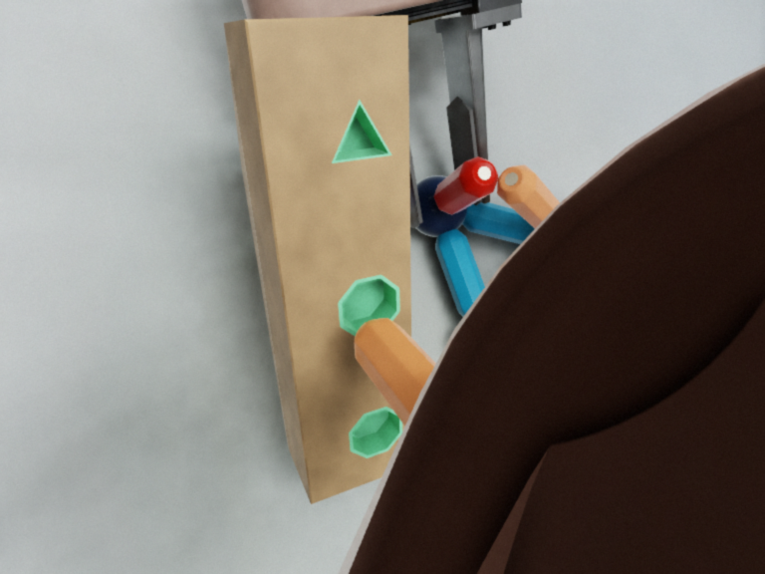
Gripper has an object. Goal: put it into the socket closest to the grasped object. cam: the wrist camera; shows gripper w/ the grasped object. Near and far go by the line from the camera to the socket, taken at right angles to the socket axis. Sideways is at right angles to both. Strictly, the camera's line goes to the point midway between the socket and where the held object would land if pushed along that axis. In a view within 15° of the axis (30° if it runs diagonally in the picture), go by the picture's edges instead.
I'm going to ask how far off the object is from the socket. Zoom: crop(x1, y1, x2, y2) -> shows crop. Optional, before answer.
crop(290, 250, 490, 450)
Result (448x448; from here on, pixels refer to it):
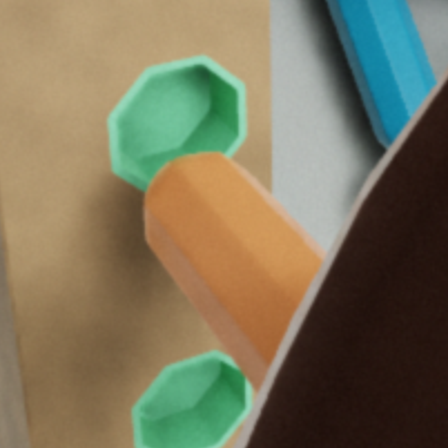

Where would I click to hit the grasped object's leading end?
(181, 187)

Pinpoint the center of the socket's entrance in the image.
(179, 127)

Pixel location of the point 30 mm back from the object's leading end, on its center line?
(273, 295)

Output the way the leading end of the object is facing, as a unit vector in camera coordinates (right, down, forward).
[-0.42, -0.40, 0.82]

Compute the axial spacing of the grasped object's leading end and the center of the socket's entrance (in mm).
15 mm

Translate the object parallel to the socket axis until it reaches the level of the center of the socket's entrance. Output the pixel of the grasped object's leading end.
(145, 143)

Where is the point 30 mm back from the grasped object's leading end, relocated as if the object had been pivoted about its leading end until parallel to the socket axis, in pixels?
(272, 294)

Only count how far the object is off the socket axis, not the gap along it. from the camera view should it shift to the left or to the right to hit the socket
to the right

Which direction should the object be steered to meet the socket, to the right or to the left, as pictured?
It should be steered to the right.
